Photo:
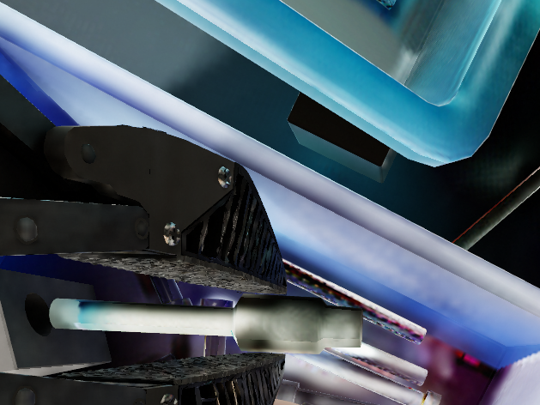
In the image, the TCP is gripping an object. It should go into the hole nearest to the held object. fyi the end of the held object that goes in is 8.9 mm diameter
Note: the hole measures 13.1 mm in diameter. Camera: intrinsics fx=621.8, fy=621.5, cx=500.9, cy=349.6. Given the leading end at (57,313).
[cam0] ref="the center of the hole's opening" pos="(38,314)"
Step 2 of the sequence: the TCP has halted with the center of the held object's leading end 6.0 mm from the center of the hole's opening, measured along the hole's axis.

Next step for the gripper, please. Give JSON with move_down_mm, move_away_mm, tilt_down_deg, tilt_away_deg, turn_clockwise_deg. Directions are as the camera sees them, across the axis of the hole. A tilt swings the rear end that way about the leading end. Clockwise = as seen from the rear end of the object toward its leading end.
{"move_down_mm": -0.7, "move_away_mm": 2.3, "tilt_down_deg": -15, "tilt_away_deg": 2, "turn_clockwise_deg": 0}
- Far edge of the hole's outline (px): (50,312)
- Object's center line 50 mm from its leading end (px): (235,321)
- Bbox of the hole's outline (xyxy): [24, 292, 52, 335]
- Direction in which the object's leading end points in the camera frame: [-0.99, -0.04, -0.16]
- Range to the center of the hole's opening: 23.1 cm
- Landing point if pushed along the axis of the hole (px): (35,317)
